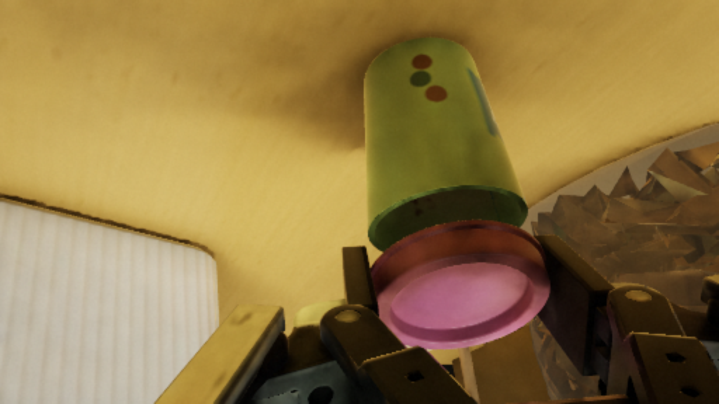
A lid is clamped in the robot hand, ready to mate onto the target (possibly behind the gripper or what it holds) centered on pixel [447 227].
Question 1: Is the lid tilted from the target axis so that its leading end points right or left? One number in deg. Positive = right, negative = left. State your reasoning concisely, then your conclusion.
Leading end at [454, 277]
10 mm back along its center line: [462, 309]
If it were straight, that would be at [461, 312]
The difference has a component of 1.6 px right
At about 3.83 px/mm, that's 1.6 / 3.83 = 0.4 mm
Its tail end leans asin(0.4 / 10) = 2° that way, so its leading end points left
Final answer: -2

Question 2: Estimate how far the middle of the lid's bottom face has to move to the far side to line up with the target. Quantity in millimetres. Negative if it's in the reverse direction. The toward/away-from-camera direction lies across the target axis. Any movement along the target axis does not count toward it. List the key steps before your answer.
Leading end at [454, 277], target at [447, 227]
Gap along the axis ≈ 13.9 mm
Pushed straight on, it lands at [446, 232]
Its miss has a component of 4.7 px to the far side
Scale that way ≈ 1.52 px/mm
Offset = 4.7 / 1.52 = 3.1 mm
Final answer: -3.1

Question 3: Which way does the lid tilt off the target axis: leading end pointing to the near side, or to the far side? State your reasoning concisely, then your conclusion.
If it were straight, the lid would be seen about 69° from end-on
It's seen about 57° from end-on
Its tail end leans 69 - 57 = 12° to the near side, so its leading end points to the far side
Final answer: far side
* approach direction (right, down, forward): [-0.10, -0.87, 0.49]
